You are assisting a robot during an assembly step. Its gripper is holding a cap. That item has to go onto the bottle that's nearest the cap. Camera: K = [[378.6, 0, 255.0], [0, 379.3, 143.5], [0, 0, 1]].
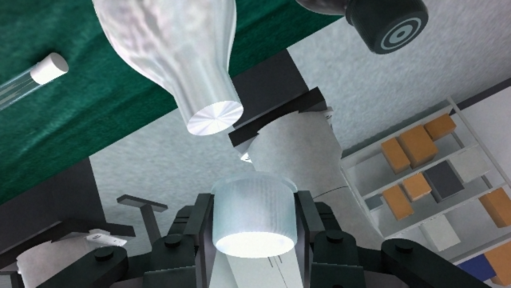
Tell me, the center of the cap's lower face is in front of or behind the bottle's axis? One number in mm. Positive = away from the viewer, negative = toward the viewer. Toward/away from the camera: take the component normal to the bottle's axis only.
0.3

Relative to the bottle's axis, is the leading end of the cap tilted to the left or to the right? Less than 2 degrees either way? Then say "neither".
Right

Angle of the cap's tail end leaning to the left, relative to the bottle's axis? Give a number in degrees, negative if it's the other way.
20

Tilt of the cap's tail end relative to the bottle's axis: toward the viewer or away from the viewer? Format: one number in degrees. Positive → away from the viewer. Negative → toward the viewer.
-13

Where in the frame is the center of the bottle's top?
[215, 119]

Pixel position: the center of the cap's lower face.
[254, 192]

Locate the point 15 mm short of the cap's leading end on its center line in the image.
[254, 227]

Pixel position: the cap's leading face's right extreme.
[297, 188]

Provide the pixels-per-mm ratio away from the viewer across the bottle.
1.0

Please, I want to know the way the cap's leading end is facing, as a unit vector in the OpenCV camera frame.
[-0.01, -0.83, 0.56]

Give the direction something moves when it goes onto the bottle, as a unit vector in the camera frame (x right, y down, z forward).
[-0.39, -0.85, 0.36]

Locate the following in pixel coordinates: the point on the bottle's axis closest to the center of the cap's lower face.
[248, 194]

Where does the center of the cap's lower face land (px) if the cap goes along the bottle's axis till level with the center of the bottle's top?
[221, 117]
